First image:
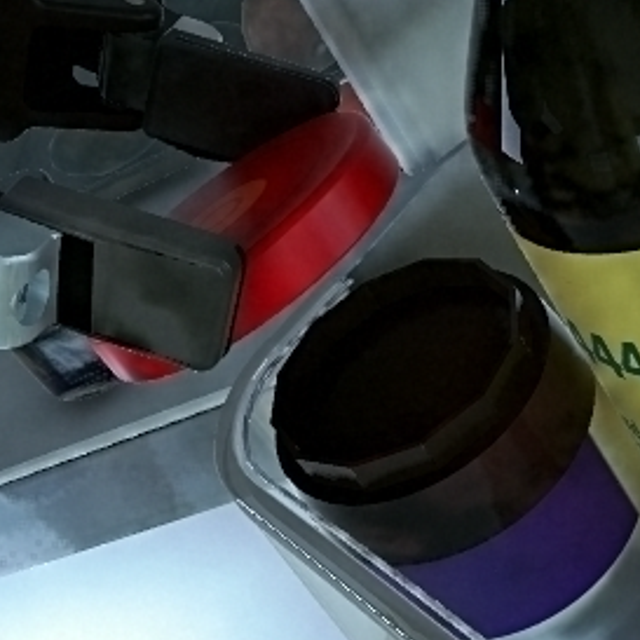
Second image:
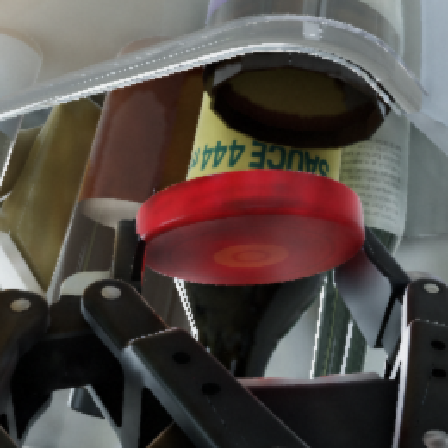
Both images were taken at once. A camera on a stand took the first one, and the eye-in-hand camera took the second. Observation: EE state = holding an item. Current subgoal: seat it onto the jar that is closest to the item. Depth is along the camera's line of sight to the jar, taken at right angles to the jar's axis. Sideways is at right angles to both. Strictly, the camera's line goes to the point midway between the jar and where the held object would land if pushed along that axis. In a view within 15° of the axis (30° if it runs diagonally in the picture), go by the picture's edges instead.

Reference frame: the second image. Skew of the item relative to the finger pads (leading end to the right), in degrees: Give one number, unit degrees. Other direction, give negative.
1
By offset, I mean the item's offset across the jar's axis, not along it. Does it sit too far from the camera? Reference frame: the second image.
No.
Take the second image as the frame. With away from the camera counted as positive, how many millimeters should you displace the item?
8.5 mm
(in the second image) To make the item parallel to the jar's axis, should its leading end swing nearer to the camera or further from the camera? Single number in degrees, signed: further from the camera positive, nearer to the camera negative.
-6
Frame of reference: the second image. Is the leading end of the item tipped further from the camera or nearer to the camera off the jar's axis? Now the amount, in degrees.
Further, 6 degrees
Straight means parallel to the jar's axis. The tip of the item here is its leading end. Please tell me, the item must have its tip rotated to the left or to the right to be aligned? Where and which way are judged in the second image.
To the right.
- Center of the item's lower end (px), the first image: [254, 263]
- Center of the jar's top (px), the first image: [389, 354]
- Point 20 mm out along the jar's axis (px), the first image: [342, 285]
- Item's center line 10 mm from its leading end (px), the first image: [221, 220]
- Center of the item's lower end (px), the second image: [249, 219]
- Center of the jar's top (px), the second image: [295, 114]
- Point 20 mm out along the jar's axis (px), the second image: [288, 172]
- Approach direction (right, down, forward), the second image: [0.21, -0.91, 0.36]
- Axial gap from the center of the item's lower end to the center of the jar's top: 38.9 mm
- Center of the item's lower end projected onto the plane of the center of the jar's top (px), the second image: [267, 98]
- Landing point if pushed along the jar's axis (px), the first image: [355, 401]
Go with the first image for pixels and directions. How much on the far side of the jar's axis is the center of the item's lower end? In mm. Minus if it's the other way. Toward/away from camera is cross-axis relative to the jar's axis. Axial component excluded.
-6.4
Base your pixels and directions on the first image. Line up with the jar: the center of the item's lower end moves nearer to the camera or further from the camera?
Further
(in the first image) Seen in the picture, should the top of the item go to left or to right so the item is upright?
right
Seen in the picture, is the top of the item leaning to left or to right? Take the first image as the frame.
left
